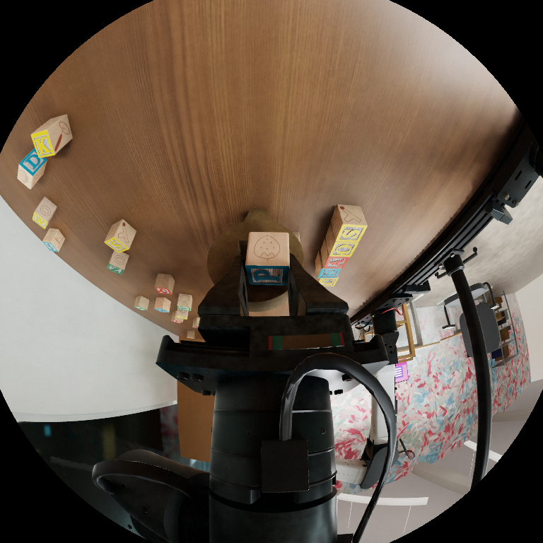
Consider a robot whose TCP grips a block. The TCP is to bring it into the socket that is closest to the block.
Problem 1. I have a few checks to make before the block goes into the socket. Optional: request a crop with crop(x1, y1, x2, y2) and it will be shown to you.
crop(200, 220, 320, 340)
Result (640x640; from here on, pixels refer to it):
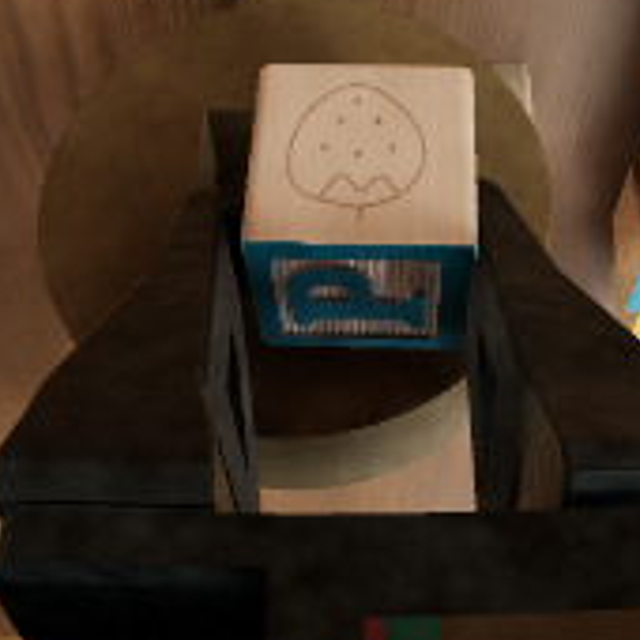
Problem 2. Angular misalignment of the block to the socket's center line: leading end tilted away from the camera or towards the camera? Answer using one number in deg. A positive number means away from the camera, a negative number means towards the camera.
-1
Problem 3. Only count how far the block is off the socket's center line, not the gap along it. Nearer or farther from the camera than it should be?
nearer
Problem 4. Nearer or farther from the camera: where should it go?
farther
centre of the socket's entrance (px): (291, 188)
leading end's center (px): (365, 262)
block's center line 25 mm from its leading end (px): (362, 168)
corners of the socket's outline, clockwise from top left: (204, 110), (392, 110), (390, 277), (183, 274)
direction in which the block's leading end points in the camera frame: [0.01, 0.50, 0.87]
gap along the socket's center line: 7 mm
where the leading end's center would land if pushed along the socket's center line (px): (366, 284)
